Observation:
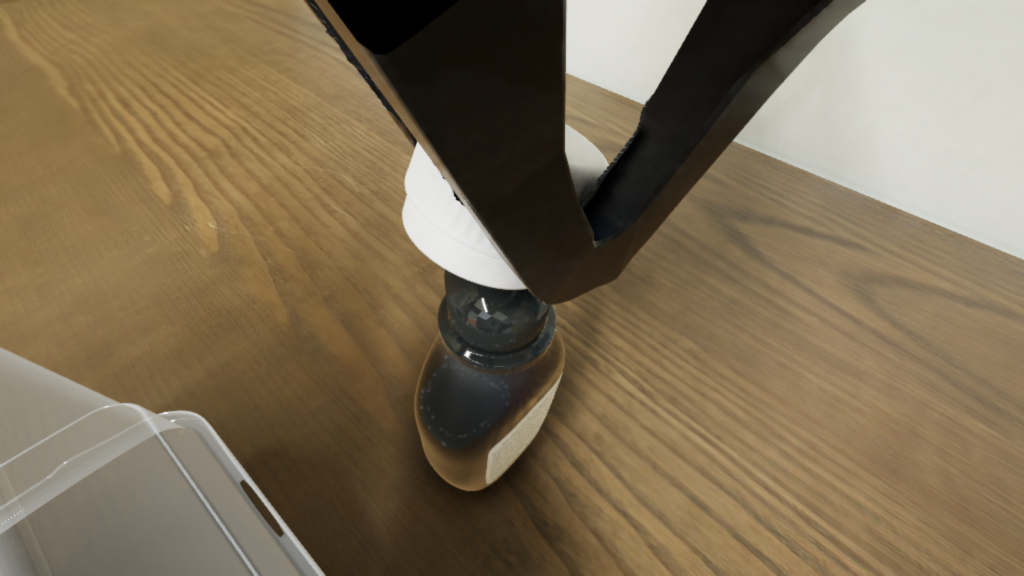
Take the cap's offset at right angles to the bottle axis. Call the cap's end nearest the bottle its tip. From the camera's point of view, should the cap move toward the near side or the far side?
Toward the far side.

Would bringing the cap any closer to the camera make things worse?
Yes

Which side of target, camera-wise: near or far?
Near.

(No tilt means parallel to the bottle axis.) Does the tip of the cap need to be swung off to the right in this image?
Yes.

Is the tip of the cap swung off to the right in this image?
No.

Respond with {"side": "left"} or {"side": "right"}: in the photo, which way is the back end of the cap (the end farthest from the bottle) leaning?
{"side": "right"}

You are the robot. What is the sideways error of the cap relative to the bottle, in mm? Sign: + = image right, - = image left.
-4.0 mm

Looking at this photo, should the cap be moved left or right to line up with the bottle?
It should be moved right.

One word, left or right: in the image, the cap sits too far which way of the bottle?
left

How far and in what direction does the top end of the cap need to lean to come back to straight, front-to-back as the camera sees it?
13° toward the camera
